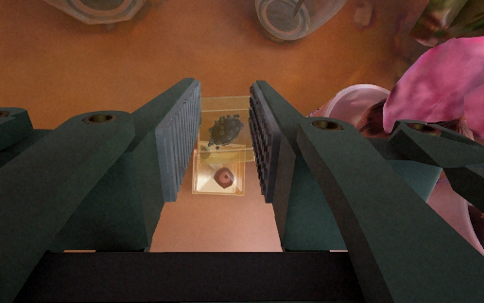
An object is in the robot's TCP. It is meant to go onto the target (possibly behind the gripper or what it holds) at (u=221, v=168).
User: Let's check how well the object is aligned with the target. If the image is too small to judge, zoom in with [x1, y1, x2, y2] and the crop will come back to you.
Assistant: [120, 70, 290, 240]
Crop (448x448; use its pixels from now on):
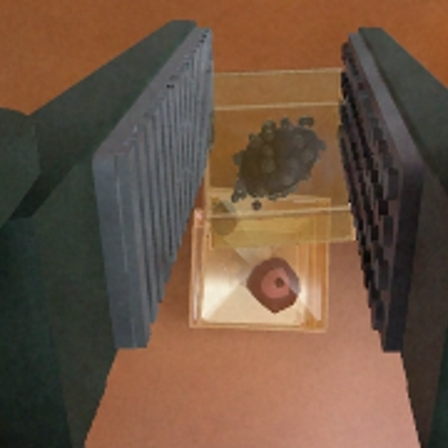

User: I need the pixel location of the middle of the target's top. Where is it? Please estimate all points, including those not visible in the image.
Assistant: [267, 259]

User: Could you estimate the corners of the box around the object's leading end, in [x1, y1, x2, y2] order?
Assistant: [204, 102, 356, 251]

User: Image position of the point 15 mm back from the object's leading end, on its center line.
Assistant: [277, 140]

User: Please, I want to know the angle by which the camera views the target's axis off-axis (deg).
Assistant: 12 deg

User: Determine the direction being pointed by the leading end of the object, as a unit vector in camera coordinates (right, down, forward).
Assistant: [-0.06, 0.34, 0.94]

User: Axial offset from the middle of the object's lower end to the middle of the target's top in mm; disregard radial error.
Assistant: Can't tell exactly from nearly end-on: about 5 to 20 mm. A side view would settle it.

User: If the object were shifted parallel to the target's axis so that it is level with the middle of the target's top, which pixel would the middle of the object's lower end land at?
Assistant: [264, 192]

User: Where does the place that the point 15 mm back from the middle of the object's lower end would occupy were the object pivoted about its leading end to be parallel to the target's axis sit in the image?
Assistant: [293, 151]

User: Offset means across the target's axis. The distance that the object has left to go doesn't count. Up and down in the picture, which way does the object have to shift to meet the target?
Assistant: Down

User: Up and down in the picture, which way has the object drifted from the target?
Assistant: Up

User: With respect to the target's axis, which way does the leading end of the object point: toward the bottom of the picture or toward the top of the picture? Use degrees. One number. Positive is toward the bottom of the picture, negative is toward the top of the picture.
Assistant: +8

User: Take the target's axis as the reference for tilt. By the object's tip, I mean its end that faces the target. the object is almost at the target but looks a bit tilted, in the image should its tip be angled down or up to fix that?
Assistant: its tip should be angled up.

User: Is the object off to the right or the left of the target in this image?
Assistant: The left

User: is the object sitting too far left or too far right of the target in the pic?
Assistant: too far left

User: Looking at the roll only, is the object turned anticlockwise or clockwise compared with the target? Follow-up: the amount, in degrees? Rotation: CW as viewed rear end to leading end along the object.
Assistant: Anticlockwise, 6 deg

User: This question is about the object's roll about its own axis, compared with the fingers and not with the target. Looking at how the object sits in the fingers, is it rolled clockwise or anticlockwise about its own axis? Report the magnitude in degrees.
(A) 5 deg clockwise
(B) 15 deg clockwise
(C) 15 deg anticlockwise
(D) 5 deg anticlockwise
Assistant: D

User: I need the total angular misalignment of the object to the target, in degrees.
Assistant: 14 deg
